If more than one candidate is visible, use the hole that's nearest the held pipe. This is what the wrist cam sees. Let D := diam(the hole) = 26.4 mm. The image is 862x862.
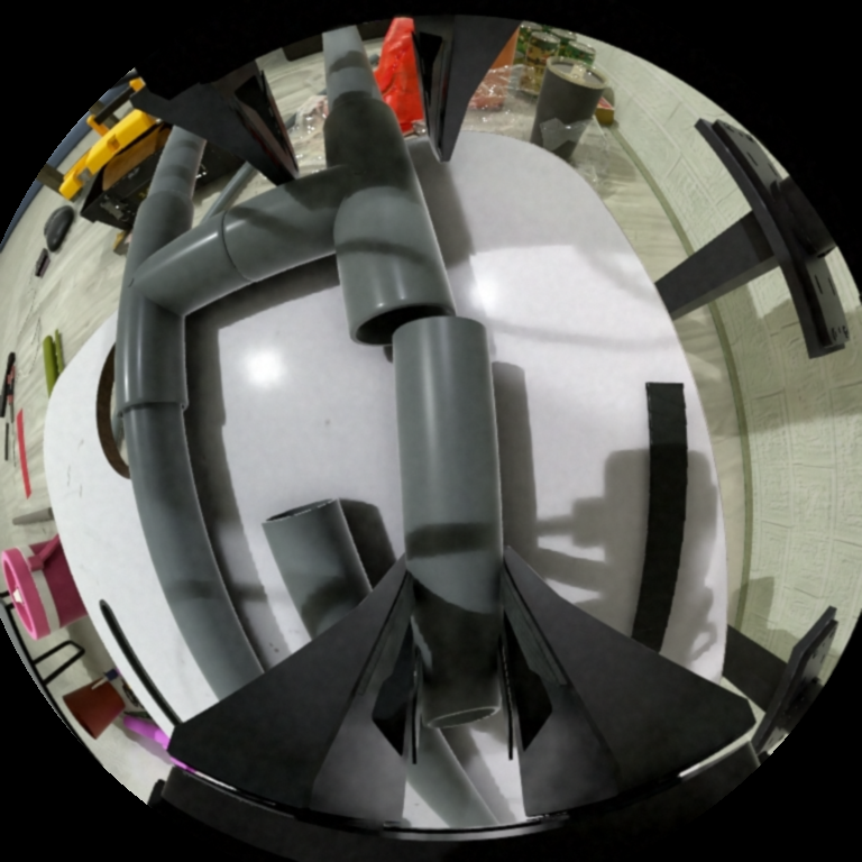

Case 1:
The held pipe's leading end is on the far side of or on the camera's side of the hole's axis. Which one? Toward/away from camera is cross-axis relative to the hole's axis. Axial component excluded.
Camera's side
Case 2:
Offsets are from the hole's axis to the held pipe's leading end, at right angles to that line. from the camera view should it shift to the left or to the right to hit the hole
to the left
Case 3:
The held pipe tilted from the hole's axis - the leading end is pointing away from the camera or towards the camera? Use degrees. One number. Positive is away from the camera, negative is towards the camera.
3.2
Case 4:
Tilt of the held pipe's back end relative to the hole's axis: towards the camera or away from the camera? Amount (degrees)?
Towards, 3.2°
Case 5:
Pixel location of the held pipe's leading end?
x=439, y=334
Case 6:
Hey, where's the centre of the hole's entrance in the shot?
x=403, y=326
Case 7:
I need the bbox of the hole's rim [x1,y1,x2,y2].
[356, 305, 449, 343]
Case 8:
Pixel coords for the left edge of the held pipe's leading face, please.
x=393, y=338
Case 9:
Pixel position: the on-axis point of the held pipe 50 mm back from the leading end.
x=452, y=517
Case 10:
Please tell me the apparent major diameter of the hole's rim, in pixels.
95 px
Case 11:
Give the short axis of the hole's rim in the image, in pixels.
33 px
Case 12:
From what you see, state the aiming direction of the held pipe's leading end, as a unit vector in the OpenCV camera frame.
[-0.06, -1.00, 0.07]
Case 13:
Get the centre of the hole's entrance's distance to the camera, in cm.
9.6 cm
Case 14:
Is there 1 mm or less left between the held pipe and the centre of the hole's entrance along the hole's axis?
No
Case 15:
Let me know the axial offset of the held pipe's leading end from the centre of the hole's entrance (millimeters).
5.8 mm
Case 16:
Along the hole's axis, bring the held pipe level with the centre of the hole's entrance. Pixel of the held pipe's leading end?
x=435, y=316
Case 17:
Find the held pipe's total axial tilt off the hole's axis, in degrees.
9.4°
